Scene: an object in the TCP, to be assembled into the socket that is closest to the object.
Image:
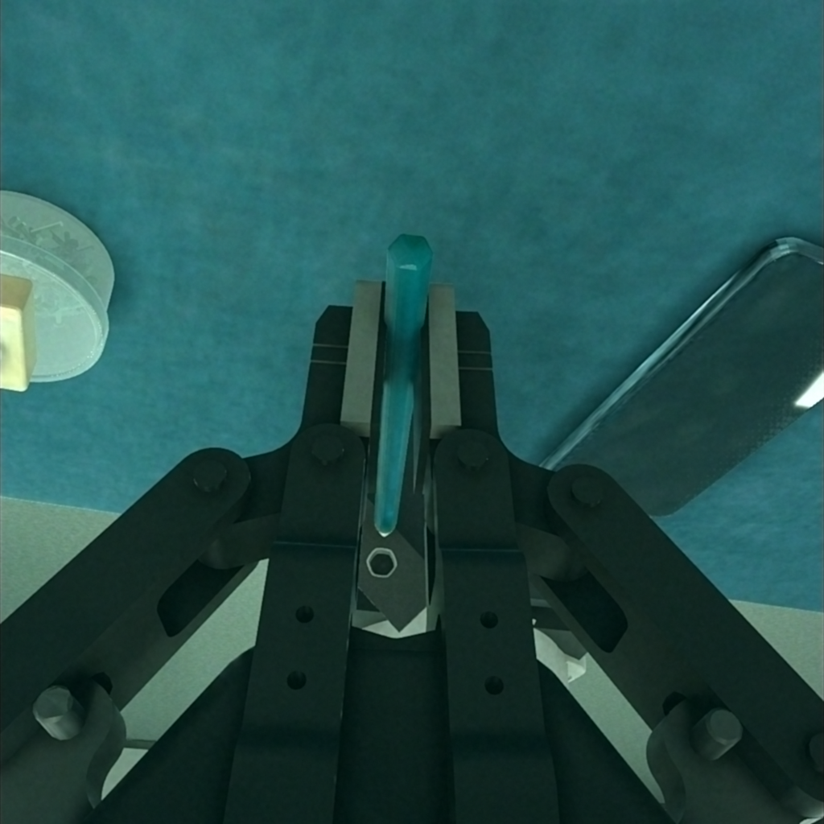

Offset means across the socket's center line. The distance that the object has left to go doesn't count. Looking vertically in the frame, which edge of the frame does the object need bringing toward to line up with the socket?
The bottom edge

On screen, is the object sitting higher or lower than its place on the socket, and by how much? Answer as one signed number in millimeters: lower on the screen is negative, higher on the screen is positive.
+9.0 mm

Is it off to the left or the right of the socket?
right

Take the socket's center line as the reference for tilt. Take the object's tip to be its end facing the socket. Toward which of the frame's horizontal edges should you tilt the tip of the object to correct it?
Toward the top edge
